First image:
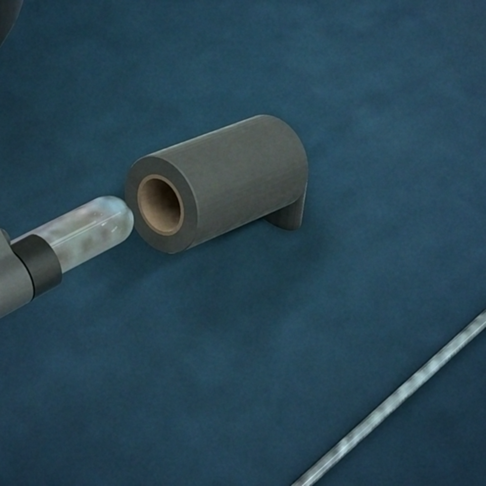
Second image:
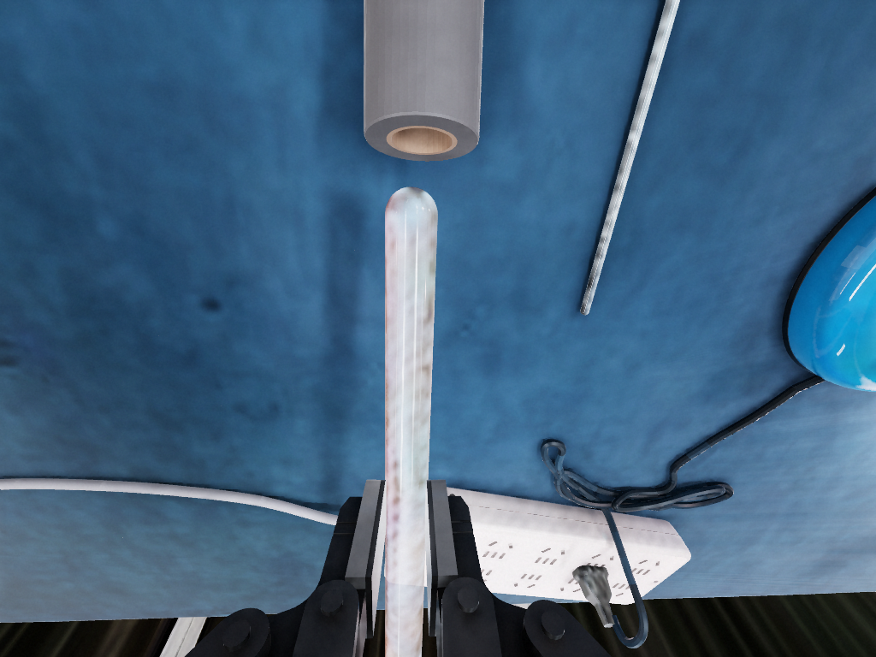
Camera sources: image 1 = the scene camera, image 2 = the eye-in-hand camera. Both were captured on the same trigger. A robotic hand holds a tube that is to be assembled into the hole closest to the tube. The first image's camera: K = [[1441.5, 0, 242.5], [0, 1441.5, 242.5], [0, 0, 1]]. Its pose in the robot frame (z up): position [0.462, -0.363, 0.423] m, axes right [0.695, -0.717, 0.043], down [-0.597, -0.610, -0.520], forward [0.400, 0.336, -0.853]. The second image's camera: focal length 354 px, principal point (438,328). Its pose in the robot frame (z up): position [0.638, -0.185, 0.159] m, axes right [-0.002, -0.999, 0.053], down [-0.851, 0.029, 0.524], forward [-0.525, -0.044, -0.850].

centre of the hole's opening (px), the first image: (160,205)
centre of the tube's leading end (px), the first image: (127,211)
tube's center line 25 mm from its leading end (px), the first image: (64,243)
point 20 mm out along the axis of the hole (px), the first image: (114,223)
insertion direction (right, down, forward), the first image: [0.65, -0.29, 0.70]
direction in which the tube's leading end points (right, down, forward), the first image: [0.69, -0.39, 0.60]
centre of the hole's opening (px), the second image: (421,141)
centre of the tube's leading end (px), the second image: (412,186)
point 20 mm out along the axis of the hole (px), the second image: (420,215)
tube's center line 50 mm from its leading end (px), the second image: (408,353)
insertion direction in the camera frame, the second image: [0.03, -0.99, -0.12]
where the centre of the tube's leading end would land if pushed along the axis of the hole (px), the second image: (412,141)
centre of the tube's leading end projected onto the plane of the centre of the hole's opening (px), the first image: (154,200)
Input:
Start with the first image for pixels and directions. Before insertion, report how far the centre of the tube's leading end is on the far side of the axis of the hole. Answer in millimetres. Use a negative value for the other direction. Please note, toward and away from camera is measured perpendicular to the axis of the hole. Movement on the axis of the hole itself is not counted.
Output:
1.5
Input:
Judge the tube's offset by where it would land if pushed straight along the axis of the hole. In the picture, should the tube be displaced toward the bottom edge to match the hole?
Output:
Yes
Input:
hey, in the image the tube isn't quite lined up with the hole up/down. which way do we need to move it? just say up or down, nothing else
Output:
down
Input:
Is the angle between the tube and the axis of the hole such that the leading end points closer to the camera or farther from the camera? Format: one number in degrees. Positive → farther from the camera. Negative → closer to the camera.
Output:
-7
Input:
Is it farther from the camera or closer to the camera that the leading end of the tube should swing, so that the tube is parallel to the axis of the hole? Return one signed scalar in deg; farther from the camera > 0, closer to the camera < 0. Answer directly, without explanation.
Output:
7
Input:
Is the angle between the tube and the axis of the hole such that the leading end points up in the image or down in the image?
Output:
up
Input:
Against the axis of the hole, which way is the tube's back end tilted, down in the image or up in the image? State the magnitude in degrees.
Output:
down, 5 degrees
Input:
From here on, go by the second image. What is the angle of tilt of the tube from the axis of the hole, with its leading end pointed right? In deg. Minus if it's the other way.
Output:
0
